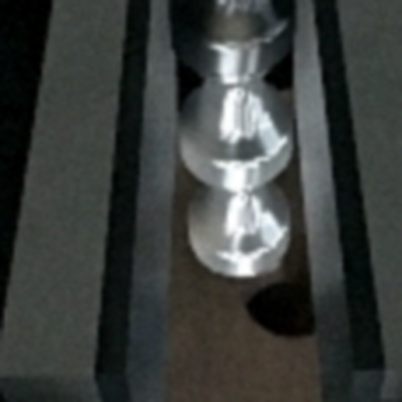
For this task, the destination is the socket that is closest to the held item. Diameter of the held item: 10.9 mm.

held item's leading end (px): x=239, y=233
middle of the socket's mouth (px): x=292, y=283
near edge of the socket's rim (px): x=288, y=337
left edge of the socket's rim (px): x=239, y=279
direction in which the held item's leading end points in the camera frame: [0.03, 0.67, 0.75]
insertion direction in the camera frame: [0.01, 0.47, 0.88]
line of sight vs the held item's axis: 32 degrees
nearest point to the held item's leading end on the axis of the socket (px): x=300, y=232
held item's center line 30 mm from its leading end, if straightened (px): x=238, y=122
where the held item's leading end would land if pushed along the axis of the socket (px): x=240, y=285
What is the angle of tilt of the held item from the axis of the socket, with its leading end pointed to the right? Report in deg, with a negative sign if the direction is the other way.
2
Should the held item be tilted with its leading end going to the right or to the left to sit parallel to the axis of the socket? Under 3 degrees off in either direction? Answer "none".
none
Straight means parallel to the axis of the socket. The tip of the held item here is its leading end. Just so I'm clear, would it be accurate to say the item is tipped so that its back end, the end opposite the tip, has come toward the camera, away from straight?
No
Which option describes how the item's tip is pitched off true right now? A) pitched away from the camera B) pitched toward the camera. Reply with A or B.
B
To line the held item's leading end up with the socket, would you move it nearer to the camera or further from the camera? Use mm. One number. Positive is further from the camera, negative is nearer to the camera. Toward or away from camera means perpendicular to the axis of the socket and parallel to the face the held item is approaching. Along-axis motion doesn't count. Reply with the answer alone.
0.7
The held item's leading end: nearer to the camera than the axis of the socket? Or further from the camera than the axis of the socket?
nearer
